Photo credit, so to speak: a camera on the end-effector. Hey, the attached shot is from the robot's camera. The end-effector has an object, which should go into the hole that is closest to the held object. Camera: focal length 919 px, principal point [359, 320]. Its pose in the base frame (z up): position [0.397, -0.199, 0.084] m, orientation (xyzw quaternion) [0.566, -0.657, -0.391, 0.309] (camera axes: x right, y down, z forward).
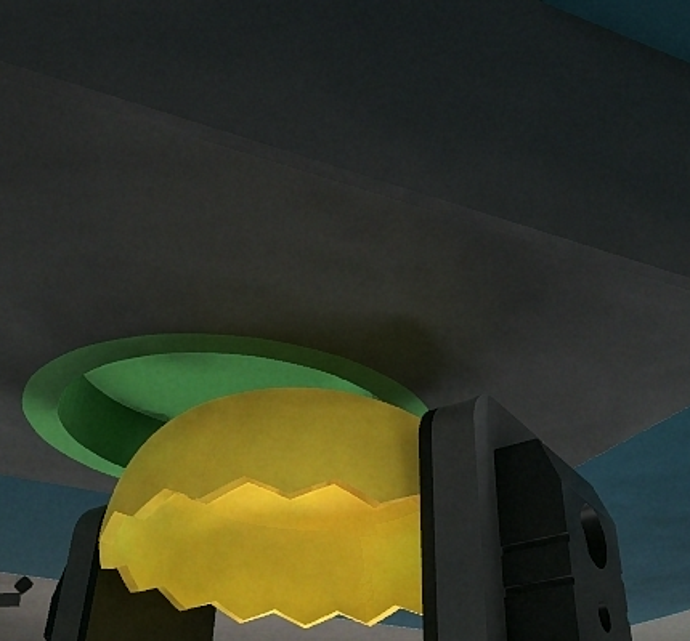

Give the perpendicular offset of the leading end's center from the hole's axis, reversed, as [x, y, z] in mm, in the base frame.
[-13.2, 14.6, 0.0]
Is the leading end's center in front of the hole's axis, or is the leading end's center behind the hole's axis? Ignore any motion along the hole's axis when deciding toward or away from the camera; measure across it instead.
In front
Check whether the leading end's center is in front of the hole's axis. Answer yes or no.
Yes
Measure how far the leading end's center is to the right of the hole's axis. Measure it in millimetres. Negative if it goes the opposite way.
10.2
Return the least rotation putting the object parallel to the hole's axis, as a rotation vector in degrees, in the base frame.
[-2, -3, 0]
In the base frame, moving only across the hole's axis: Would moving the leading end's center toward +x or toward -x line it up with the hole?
-x
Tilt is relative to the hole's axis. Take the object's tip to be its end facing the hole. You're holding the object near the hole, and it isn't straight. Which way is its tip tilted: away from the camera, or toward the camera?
away
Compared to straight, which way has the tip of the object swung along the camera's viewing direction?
Away from the camera
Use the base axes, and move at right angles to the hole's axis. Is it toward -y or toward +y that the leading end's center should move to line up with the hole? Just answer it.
+y
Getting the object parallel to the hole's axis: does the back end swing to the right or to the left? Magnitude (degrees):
1° left
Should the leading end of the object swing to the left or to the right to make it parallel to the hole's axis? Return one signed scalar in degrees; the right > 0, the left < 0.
1
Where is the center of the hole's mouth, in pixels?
[233, 433]
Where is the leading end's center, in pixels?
[306, 442]
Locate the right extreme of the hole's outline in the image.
[403, 447]
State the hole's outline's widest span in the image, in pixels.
349
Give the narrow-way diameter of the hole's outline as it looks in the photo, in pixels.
135
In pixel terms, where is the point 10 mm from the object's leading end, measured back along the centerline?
[302, 514]
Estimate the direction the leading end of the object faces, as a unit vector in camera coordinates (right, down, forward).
[0.02, -0.83, 0.56]
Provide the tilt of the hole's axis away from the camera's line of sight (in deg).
67
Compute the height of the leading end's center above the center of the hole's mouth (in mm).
7.4
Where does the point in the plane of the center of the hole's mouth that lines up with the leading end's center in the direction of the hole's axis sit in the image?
[309, 391]
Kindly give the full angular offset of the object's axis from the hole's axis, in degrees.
4
